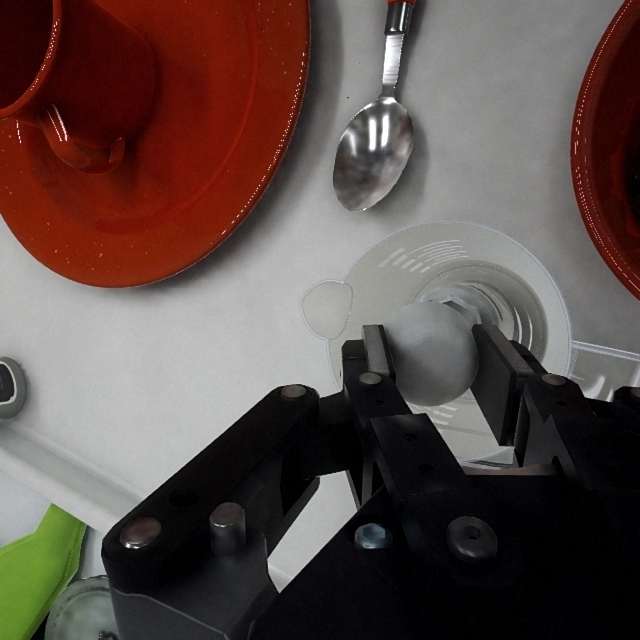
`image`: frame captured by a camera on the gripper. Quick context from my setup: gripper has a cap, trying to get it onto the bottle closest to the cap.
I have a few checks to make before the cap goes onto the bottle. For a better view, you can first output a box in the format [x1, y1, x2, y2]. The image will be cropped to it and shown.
[330, 270, 510, 450]
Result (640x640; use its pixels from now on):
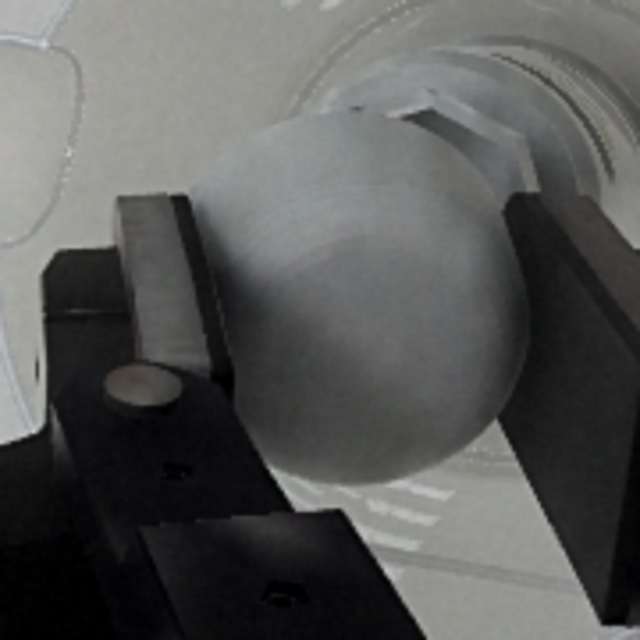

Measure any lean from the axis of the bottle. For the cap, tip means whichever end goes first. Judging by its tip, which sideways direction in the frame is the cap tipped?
Left

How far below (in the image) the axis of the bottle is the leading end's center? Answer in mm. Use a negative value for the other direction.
4.8

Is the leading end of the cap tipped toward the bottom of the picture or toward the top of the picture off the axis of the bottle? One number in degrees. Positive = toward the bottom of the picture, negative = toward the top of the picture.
-20

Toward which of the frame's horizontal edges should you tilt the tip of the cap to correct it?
Toward the bottom edge

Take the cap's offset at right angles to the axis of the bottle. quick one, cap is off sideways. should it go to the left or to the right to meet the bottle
to the right

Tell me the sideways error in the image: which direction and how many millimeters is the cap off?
Left, 2.1 mm
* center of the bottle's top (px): (406, 215)
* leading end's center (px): (333, 276)
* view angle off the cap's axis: 26°
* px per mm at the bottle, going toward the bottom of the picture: 9.6
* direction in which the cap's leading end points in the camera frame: [0.01, -0.36, 0.93]
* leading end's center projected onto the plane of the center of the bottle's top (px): (386, 261)
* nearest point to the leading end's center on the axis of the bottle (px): (356, 224)
